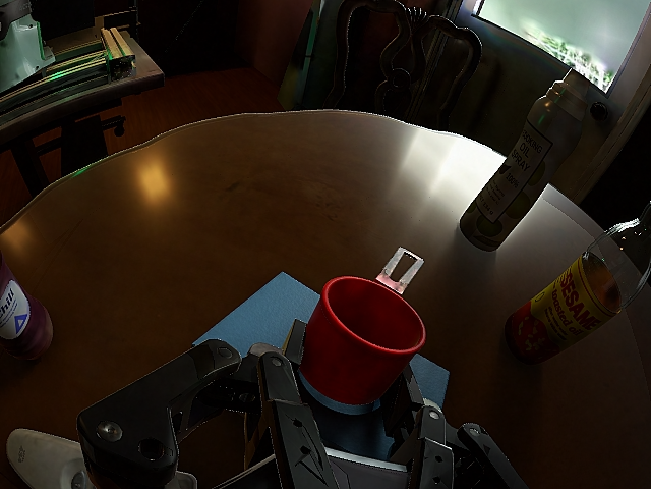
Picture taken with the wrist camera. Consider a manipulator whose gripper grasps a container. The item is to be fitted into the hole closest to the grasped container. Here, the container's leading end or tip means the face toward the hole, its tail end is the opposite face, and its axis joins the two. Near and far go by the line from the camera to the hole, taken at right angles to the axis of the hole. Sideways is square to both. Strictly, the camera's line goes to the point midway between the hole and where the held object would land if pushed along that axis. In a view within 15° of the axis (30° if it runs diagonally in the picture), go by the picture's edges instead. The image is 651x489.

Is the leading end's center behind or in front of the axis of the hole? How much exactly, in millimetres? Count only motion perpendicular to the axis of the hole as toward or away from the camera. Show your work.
Leading end at (343, 364), hole at (346, 368)
Gap along the axis ≈ 9.9 mm
Pushed straight in, it lands at (336, 374)
Its miss has a component of 11.1 px toward the viewer
Scale that way ≈ 1.47 px/mm
Offset = 11.1 / 1.47 = 7.6 mm
So: In front, 7.6 mm
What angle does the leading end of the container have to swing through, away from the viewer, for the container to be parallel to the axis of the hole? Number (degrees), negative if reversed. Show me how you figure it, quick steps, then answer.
Leading end at (343, 364)
30 mm back along its center line: (370, 321)
If it were straight, that would be at (368, 327)
The difference has a component of 6.4 px away from the viewer
At about 1.51 px/mm, that's 6.4 / 1.51 = 4.2 mm
Its tail end leans asin(4.2 / 30) = 8° that way, so its leading end points toward the viewer
So: +8
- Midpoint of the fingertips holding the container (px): (346, 353)
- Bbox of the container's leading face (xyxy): [295, 329, 387, 406]
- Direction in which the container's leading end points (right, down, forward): [-0.37, 0.84, 0.40]
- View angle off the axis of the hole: 40°
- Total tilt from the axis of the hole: 8°
